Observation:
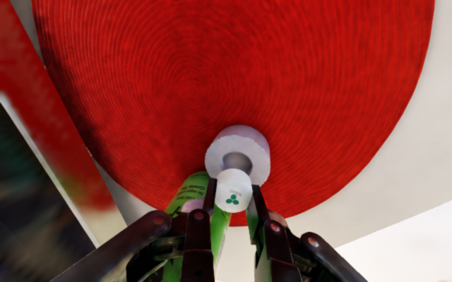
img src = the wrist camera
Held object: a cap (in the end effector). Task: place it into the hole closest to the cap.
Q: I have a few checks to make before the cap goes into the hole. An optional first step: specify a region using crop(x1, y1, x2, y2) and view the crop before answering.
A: crop(180, 130, 280, 230)
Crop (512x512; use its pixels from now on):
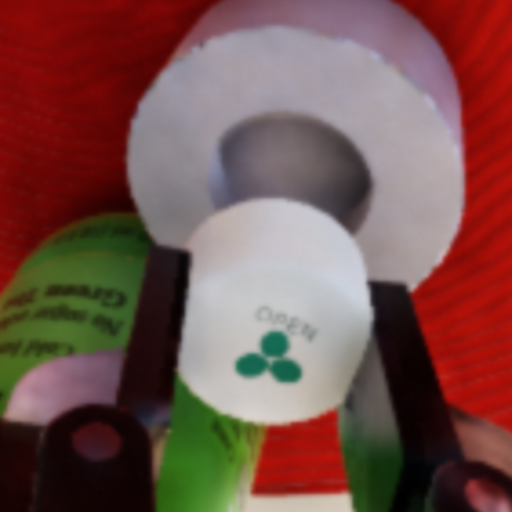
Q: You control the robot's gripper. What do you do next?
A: Swing the cap's back end 11 deg to the left and 5 deg further from the camera, pivoting on its leading end. Shift the cap 2 mm to the left and 3 mm nearer to the camera. Then guide it straight in.
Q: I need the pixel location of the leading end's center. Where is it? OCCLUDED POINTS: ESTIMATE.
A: (270, 275)
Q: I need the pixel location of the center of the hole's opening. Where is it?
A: (287, 186)
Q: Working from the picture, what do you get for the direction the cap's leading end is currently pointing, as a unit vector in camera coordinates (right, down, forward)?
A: [0.02, -0.36, 0.93]
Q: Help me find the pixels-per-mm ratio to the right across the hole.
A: 5.4
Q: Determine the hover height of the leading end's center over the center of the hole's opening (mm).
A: 23
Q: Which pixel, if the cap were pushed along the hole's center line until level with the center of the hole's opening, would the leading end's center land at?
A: (292, 199)
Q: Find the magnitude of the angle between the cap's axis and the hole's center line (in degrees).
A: 12
